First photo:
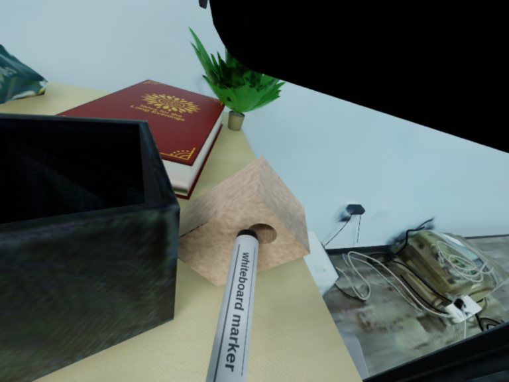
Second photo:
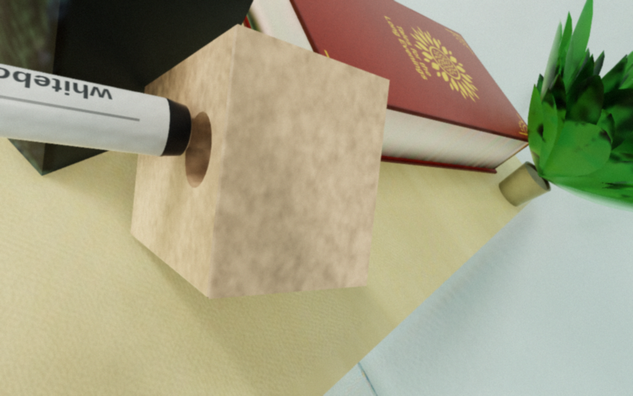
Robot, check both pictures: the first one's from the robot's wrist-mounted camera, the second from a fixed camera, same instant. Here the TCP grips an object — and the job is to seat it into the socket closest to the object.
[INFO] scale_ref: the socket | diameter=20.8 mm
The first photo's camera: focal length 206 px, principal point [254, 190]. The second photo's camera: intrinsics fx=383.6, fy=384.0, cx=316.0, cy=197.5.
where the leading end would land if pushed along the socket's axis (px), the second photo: [189, 131]
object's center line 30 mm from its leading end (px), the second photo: [60, 110]
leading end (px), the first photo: [247, 235]
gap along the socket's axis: 1.4 mm
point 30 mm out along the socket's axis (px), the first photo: [258, 273]
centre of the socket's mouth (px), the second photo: [197, 149]
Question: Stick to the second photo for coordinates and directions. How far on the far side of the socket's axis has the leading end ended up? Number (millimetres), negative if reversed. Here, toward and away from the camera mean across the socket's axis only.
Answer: +8.7
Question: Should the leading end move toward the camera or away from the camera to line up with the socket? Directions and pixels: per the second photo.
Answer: toward
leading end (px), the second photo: [184, 131]
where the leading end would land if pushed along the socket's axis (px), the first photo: [247, 233]
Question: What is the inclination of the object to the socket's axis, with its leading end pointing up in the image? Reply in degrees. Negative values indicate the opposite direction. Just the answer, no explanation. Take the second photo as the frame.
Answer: +1
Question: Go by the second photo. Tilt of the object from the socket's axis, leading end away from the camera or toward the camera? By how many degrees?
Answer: away, 1°
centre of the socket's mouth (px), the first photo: [261, 234]
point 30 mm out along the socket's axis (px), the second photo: [67, 130]
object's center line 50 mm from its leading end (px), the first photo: [236, 311]
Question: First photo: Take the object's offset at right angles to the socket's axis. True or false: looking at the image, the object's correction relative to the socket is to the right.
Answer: True
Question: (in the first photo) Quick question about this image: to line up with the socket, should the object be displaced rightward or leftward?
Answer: It should be displaced rightward.
